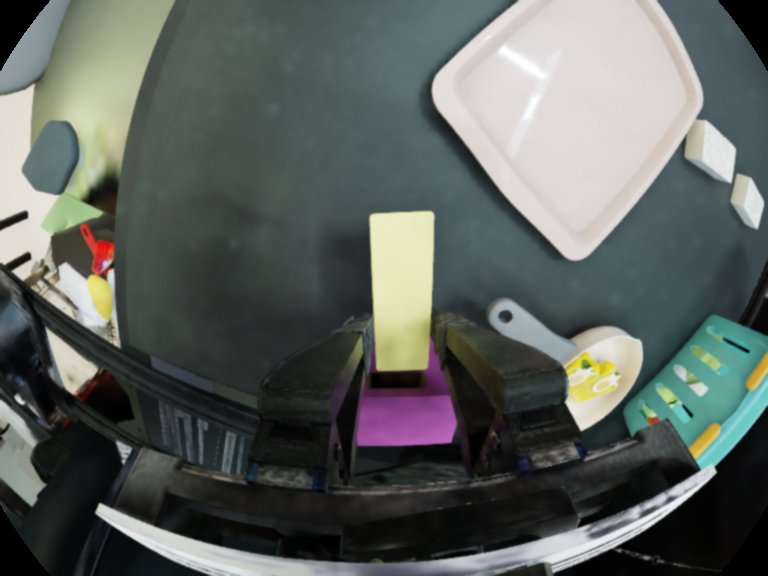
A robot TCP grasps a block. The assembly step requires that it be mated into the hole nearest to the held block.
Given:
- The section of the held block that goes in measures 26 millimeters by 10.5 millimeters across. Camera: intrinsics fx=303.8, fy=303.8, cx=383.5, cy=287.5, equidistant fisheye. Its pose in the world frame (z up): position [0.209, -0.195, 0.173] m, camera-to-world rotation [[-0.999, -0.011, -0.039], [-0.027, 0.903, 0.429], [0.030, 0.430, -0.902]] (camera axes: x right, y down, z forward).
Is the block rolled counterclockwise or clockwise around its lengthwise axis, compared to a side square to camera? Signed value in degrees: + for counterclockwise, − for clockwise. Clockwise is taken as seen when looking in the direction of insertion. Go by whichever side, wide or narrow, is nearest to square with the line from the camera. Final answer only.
+3

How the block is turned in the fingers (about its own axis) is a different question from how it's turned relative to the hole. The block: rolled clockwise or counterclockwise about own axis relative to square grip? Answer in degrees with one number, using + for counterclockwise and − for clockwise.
-1

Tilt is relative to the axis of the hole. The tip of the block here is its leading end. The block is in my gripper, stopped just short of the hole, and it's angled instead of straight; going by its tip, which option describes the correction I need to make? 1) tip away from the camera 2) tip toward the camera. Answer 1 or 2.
1

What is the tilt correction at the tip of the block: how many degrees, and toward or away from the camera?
5° away from the camera

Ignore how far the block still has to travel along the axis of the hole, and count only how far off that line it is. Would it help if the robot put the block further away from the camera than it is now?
Yes

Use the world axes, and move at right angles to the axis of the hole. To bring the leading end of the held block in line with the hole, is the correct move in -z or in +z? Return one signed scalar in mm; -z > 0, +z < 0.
+1.7

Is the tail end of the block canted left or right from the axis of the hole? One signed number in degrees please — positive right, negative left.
-4

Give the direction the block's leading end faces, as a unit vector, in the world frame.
[-0.05, 0.99, 0.10]

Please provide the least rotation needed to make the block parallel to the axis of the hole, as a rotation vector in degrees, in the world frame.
[-6, 0, -3]

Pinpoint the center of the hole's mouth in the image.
x=396, y=380

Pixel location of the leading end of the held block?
x=401, y=365

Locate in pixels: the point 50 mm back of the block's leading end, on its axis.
x=401, y=271

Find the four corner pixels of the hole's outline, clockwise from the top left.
x=370, y=372, x=421, y=372, x=423, y=387, x=370, y=388

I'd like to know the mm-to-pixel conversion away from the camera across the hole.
1.2

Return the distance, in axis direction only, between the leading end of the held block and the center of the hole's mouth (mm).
11.6 mm

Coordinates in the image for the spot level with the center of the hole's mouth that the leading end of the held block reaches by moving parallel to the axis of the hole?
x=400, y=382

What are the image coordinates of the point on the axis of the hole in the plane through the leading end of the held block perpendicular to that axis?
x=397, y=363
